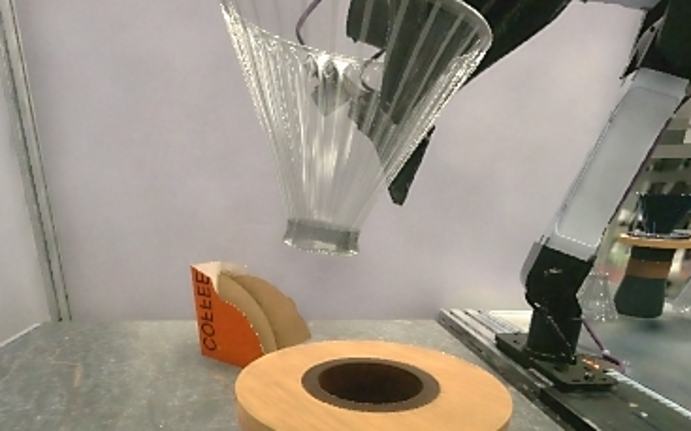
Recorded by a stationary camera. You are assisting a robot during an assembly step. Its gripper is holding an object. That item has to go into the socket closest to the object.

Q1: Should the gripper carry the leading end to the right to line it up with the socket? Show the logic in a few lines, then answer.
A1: Leading end at (320, 248), socket at (369, 380)
Gap along the axis ≈ 56.2 mm
Pushed straight in, it lands at (317, 370)
Its miss has a component of 52.2 px to the left
Scale that way ≈ 2.17 px/mm
Offset = 52.2 / 2.17 = 24.1 mm
Final answer: Yes

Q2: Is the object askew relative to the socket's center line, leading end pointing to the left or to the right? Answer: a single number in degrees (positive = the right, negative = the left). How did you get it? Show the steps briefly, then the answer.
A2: Leading end at (320, 248)
50 mm back along its center line: (340, 116)
If it were straight, that would be at (323, 115)
The difference has a component of 17.5 px to the right
At about 2.59 px/mm, that's 17.5 / 2.59 = 6.8 mm
Its rear end leans asin(6.8 / 50) = 8° that way, so its leading end points to the left
Final answer: -8

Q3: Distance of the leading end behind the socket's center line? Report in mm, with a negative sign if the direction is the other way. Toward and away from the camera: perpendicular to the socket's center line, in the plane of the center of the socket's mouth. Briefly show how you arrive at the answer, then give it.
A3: Leading end at (320, 248), socket at (369, 380)
Gap along the axis ≈ 56.2 mm
Pushed straight in, it lands at (317, 370)
Its miss has a component of 8.1 px away from the viewer
Scale that way ≈ 0.82 px/mm
Offset = 8.1 / 0.82 = 9.9 mm
Final answer: 9.9

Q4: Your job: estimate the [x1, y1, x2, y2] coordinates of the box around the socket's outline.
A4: [318, 362, 422, 403]

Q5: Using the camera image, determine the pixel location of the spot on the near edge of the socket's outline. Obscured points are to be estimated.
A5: (371, 403)

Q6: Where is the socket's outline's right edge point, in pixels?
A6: (422, 383)

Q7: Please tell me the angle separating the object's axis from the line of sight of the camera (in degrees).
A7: 82 degrees

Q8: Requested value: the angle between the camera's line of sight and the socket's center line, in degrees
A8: 67 degrees

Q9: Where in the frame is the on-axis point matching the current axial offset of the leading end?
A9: (378, 252)
